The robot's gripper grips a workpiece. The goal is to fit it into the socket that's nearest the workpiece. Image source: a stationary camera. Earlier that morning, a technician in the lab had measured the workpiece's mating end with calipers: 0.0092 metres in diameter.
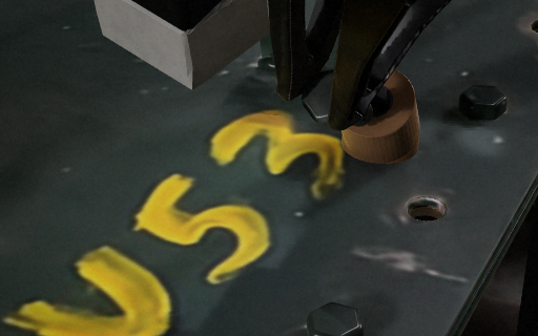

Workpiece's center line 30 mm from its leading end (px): (331, 98)
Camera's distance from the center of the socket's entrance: 42.7 cm
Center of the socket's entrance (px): (374, 100)
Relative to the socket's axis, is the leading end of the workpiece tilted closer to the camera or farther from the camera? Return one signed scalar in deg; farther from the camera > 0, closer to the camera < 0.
14
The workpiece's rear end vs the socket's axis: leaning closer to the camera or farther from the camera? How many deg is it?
Closer, 14°
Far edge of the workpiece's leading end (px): (356, 100)
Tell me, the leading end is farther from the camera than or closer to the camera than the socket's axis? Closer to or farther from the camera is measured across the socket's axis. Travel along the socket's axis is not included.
Closer
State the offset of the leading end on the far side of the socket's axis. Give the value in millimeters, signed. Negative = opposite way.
-5.5
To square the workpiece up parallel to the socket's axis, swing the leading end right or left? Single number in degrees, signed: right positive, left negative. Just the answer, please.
-14
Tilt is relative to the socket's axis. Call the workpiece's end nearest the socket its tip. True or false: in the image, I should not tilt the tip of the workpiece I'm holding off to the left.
False
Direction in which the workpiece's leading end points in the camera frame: [0.36, 0.12, 0.92]
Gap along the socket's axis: 4.1 mm
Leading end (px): (360, 113)
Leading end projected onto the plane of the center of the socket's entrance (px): (361, 118)
